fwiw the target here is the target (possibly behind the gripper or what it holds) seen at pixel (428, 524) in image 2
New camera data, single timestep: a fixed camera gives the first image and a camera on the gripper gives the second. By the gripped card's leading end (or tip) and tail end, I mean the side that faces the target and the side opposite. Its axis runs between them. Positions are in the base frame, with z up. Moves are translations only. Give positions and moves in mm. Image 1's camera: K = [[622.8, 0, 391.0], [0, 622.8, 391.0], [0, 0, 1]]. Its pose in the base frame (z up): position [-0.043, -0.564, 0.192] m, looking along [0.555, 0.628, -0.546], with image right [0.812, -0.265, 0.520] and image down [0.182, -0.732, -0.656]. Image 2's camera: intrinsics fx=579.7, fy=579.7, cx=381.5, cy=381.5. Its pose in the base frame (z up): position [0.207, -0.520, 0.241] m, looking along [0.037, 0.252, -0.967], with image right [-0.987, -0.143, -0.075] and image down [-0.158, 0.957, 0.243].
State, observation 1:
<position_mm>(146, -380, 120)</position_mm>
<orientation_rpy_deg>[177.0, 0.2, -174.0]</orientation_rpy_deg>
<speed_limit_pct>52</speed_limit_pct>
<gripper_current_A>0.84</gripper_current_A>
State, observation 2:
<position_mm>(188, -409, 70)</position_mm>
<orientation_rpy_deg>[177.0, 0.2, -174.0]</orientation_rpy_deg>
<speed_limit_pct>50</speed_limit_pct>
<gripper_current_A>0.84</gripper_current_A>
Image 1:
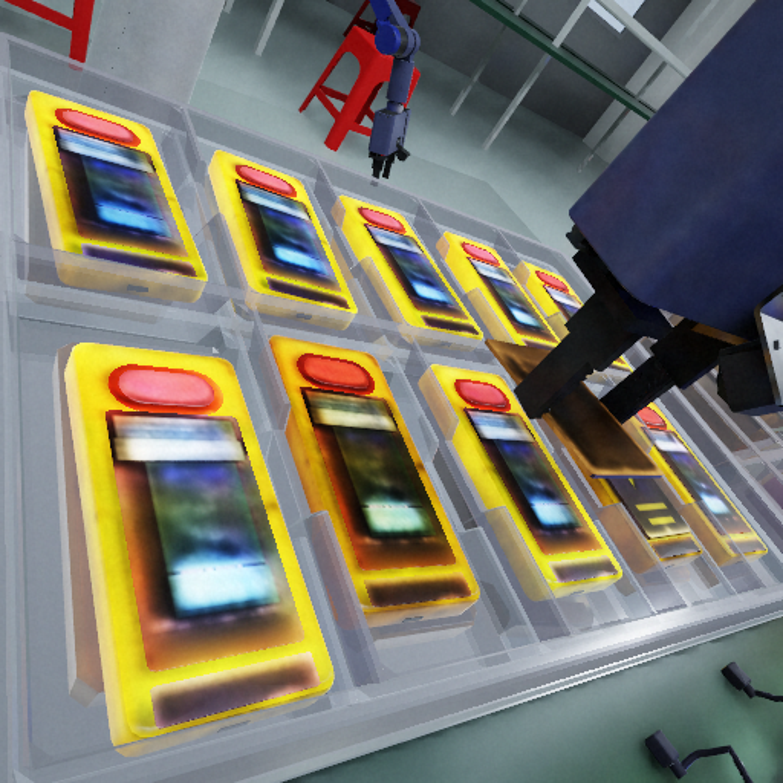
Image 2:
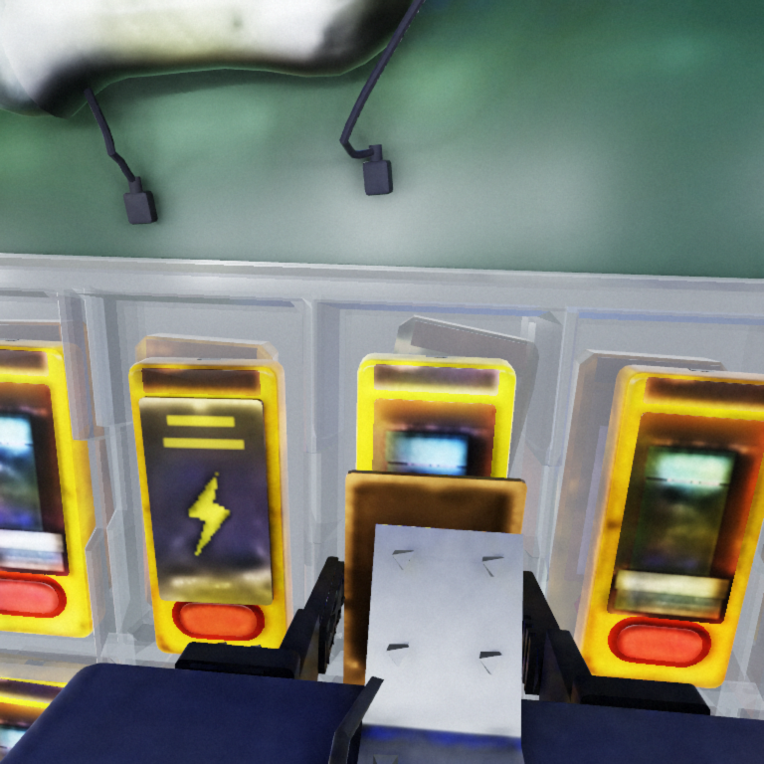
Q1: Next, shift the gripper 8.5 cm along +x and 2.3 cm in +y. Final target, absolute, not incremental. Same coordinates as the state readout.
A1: (273, -386, 70)
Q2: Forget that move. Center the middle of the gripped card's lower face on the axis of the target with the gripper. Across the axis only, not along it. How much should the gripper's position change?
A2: (0, -4, 0)
